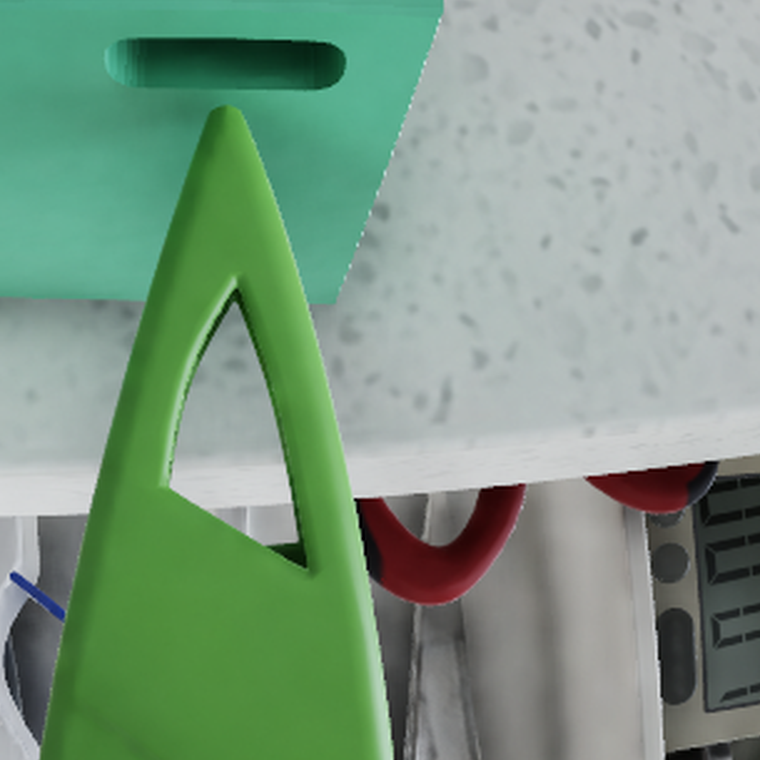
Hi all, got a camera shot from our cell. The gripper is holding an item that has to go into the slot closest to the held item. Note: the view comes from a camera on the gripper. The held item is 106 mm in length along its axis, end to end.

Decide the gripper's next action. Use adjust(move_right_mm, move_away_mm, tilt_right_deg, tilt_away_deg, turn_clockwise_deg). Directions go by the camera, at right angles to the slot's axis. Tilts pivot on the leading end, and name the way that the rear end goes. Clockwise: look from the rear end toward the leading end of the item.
adjust(-0.1, -5.0, 0, -3, 0)
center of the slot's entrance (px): (225, 64)
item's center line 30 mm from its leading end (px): (213, 568)
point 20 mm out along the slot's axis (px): (221, 365)
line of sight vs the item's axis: 64.6°
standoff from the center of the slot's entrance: 1.3 mm
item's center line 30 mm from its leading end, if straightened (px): (217, 567)
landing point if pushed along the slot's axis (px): (226, 101)
